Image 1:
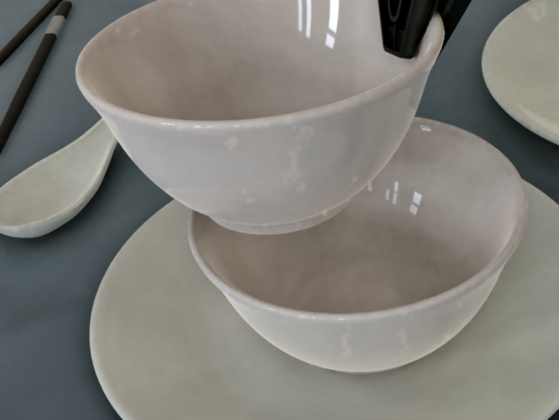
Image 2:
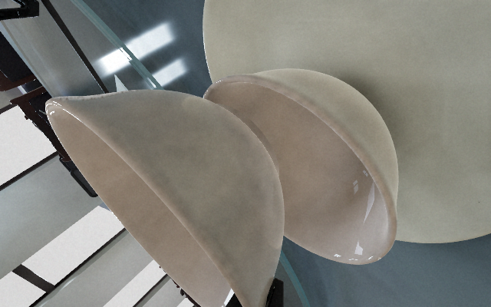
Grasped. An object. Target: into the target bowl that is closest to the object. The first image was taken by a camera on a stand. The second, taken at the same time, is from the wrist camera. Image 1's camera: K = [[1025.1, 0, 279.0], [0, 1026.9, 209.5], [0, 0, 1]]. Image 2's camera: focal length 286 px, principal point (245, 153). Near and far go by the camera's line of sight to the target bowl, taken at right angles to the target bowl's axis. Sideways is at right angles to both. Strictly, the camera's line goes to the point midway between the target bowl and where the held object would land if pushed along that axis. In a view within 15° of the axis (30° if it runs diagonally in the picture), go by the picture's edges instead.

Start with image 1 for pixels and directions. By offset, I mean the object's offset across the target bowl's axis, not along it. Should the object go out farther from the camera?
No
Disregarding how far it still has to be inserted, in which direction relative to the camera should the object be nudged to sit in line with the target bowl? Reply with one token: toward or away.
toward
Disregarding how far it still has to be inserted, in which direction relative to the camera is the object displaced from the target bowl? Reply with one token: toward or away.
away
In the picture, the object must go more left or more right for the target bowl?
More right
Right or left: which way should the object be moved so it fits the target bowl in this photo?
right
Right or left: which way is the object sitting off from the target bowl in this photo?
left
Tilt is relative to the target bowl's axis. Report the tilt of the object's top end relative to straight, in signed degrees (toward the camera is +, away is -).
-5°
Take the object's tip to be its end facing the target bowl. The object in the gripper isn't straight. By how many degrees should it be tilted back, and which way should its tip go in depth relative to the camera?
5°, tip away from the camera
